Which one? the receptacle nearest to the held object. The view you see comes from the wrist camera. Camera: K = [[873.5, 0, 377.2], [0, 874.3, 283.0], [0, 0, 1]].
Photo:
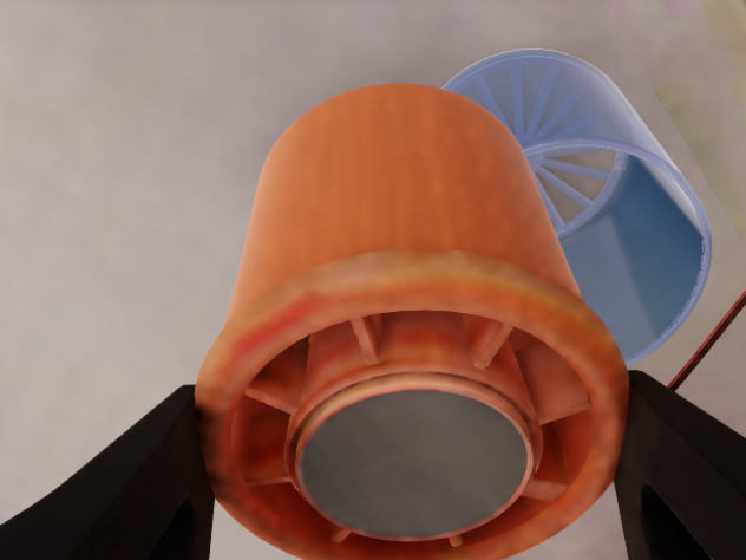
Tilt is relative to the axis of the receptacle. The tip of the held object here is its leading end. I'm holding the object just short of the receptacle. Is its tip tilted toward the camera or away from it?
Toward the camera.

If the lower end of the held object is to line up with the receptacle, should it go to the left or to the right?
Right

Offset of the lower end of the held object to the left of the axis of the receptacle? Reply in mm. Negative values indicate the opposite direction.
27.5

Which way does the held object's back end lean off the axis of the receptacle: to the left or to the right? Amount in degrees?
Left, 1°

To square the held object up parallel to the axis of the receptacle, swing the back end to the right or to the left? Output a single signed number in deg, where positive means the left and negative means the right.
-1

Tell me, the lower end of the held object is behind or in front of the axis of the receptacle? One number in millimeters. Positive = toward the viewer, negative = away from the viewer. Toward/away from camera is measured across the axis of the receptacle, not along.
23.8

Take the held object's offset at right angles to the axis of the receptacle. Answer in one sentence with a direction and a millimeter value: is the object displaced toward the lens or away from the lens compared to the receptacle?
It is displaced 23.8 mm toward the lens.
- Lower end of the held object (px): (395, 209)
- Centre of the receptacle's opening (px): (563, 274)
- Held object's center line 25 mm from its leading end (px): (402, 298)
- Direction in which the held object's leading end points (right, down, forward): [-0.03, -0.62, 0.78]
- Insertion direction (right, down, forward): [-0.02, -0.55, 0.84]
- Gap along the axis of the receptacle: 2.9 mm
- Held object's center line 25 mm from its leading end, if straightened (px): (400, 285)
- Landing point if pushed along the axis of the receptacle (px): (394, 201)
